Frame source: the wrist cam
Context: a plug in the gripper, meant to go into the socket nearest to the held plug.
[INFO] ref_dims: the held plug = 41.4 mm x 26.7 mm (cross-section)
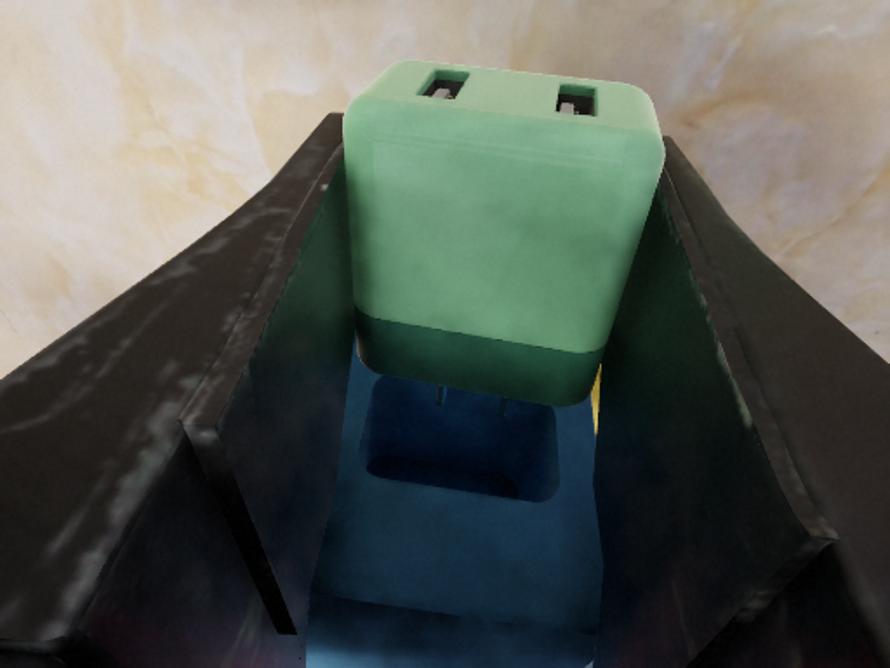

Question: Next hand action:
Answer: Swing the plug's back end 6.9° to the right and 4.5° nearer to the camera, pivoting on its leading end. Twist it 7.0° anticlockwise, as seen from its back end. Then guide it straight in.

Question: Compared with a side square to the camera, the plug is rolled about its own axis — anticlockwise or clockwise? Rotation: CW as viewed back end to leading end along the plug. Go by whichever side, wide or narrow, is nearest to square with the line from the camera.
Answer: clockwise
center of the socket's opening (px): [462, 432]
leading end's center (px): [471, 405]
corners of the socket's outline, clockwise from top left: [377, 368], [554, 398], [561, 506], [353, 473]
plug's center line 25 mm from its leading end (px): [482, 309]
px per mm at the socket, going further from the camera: 3.8
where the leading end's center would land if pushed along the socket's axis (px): [463, 432]
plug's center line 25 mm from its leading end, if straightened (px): [497, 320]
